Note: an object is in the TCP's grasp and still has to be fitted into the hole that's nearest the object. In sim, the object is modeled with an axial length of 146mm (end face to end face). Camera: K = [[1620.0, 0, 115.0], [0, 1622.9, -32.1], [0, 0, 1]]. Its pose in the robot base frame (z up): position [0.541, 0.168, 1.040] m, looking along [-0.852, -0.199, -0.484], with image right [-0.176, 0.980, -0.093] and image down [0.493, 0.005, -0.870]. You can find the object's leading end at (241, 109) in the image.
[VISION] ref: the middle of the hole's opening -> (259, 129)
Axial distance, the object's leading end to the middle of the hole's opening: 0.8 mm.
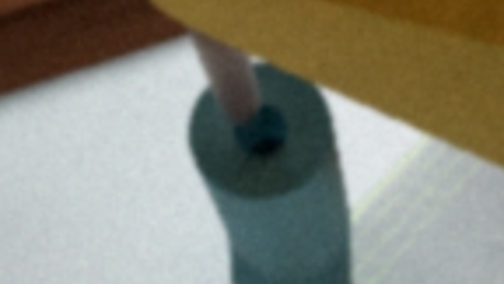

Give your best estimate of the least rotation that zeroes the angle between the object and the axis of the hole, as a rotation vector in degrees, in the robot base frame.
[0, -1, 0]

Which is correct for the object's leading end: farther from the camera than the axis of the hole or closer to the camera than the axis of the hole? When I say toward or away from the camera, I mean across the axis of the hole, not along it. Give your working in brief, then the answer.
Leading end at (241, 109), hole at (259, 129)
Gap along the axis ≈ 0.8 mm
Pushed straight in, it lands at (242, 111)
Its miss has a component of 22.5 px farther from the camera
Scale that way ≈ 8.33 px/mm
Offset = 22.5 / 8.33 = 2.7 mm
Final answer: Farther

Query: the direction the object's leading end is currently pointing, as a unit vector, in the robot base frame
[-0.61, -0.01, -0.79]

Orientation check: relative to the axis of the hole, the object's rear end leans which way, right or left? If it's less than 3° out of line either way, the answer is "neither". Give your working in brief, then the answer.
Leading end at (241, 109)
10 mm back along its center line: (231, 80)
If it were straight, that would be at (231, 79)
The difference has a component of 0.4 px right
At about 9.22 px/mm, that's 0.4 / 9.22 = 0.0 mm
Its rear end leans asin(0.0 / 10) = 0° that way
Final answer: neither

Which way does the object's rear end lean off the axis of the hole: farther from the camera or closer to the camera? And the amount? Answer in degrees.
Closer, 1°

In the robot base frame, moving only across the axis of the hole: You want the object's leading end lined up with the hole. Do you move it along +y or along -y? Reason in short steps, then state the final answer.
Move right ≈ 1.3 mm, along [-0.28, 0.94, 0.21]
Move farther from the camera ≈ -2.7 mm, along [-0.75, -0.35, 0.56]
y: 1.3 × 0.94 + -2.7 × -0.35 = 2.2 mm
Final answer: +y
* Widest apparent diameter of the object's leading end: 38 px
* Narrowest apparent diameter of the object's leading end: 36 px
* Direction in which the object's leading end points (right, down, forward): [0.17, 0.39, 0.90]
